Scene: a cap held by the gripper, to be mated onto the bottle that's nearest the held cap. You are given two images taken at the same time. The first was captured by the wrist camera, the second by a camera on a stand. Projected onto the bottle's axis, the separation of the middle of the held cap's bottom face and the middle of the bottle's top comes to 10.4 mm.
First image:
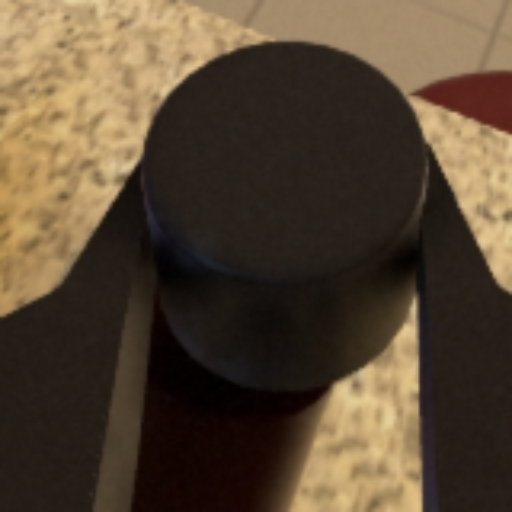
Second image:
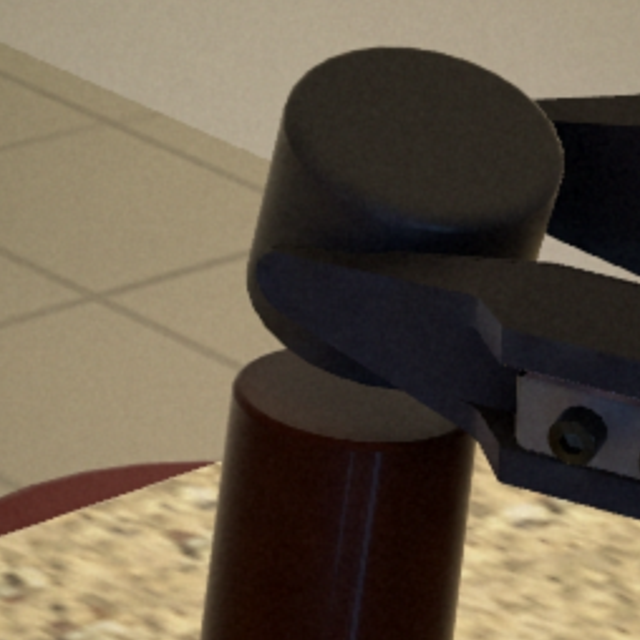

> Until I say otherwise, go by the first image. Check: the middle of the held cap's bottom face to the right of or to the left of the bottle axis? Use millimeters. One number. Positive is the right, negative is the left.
4.0
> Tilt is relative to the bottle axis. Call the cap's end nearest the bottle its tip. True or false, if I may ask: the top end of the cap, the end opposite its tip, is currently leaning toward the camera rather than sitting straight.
True
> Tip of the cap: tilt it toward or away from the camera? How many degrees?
Toward, 15°
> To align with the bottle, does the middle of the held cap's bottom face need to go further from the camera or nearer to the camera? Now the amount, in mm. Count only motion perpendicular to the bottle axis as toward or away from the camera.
0.9 mm nearer
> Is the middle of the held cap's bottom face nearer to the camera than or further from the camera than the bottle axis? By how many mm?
0.9 mm further
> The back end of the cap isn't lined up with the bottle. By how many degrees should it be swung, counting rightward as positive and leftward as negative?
+11°
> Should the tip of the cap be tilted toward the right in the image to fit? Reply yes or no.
no
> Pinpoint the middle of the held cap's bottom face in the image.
(288, 265)
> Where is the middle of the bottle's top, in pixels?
(235, 318)
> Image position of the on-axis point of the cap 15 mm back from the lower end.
(285, 195)
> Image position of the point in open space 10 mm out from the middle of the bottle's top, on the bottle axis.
(253, 262)
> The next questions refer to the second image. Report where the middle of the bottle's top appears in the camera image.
(356, 392)
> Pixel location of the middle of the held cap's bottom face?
(382, 296)
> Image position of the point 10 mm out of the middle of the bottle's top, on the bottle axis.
(366, 310)
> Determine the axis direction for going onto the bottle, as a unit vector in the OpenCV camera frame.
[-0.11, 0.89, 0.44]
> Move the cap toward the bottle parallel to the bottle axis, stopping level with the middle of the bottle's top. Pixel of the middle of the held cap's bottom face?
(371, 380)
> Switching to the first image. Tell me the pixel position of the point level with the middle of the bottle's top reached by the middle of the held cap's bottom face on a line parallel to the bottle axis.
(268, 323)
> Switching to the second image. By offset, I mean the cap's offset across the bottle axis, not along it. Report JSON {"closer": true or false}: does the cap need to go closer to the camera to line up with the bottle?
{"closer": true}
